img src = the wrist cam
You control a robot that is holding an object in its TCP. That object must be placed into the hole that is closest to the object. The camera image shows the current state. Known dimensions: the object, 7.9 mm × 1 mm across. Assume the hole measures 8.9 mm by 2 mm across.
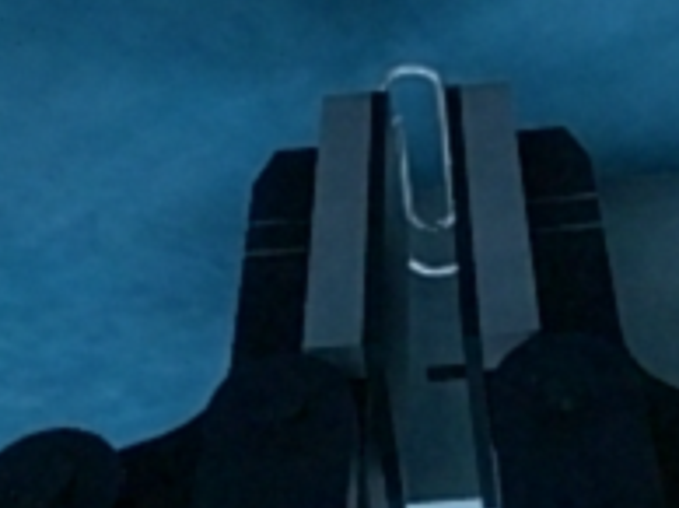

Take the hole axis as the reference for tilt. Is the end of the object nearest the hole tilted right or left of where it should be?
right
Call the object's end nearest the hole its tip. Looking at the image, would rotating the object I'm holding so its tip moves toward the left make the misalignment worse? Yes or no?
No
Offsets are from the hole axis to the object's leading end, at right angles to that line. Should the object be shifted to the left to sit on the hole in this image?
No
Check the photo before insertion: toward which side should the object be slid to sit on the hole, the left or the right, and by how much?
The right, 3 mm
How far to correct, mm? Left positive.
-3 mm
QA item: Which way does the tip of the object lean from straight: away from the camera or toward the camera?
The tip leans 13.1° toward the camera.
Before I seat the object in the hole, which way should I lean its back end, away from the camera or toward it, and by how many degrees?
Toward the camera, by 13.1 degrees.
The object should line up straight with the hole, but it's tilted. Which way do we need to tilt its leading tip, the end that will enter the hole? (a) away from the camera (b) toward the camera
a
